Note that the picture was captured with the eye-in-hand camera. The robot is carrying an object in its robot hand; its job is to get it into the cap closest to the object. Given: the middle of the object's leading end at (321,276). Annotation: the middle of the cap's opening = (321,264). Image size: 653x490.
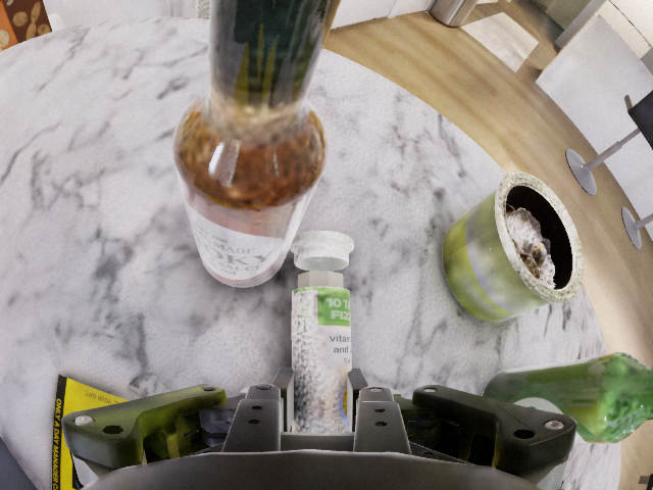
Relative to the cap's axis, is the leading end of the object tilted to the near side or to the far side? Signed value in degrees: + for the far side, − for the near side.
-1

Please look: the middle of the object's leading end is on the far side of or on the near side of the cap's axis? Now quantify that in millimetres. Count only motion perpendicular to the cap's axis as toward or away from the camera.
3 mm to the near side

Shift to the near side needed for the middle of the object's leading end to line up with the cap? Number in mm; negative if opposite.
-3

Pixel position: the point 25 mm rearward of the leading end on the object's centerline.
(321,325)

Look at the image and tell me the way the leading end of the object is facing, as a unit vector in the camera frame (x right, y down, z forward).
[-0.01, -0.94, 0.33]

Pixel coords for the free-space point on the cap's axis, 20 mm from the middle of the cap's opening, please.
(321,302)

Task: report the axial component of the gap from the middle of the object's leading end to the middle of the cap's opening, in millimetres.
7

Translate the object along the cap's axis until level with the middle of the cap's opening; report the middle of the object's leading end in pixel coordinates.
(321,263)
